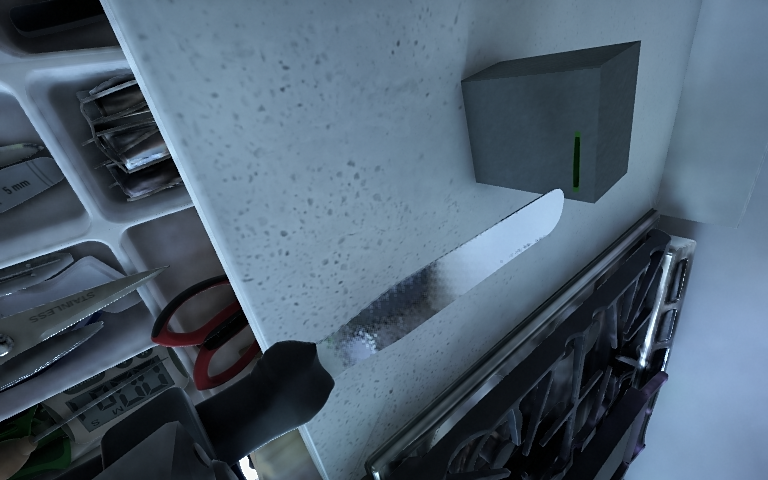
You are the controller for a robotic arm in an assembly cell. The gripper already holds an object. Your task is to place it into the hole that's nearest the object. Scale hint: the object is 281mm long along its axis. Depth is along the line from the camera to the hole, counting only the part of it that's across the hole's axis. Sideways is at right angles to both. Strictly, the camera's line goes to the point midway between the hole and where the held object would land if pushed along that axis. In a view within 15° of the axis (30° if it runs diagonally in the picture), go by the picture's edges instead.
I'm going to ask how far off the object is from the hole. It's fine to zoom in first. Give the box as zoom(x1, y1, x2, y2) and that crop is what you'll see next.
zoom(390, 40, 650, 300)
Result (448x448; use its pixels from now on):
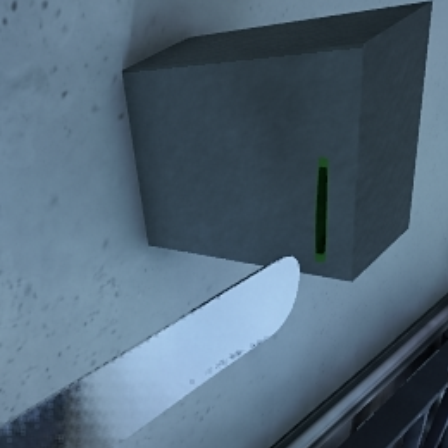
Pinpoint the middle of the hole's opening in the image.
(321, 212)
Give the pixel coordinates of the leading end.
(296, 284)
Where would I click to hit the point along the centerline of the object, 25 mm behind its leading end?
(246, 317)
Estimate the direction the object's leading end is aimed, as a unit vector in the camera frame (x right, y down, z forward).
[0.81, -0.43, 0.39]
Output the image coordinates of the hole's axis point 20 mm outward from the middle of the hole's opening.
(287, 239)
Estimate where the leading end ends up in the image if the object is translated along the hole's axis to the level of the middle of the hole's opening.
(332, 253)
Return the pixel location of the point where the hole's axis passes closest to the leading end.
(284, 242)
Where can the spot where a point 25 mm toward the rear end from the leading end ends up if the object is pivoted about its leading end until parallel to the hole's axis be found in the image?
(251, 324)
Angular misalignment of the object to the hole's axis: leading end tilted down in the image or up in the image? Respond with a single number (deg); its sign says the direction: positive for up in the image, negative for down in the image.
-6
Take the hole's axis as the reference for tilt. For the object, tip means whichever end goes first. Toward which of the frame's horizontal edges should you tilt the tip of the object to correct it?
Toward the top edge
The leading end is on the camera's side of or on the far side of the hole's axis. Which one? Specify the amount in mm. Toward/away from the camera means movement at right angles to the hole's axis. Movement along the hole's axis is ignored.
8 mm to the far side
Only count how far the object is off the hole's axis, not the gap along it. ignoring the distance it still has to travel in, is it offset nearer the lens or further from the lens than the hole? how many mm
further from the lens, 8 mm
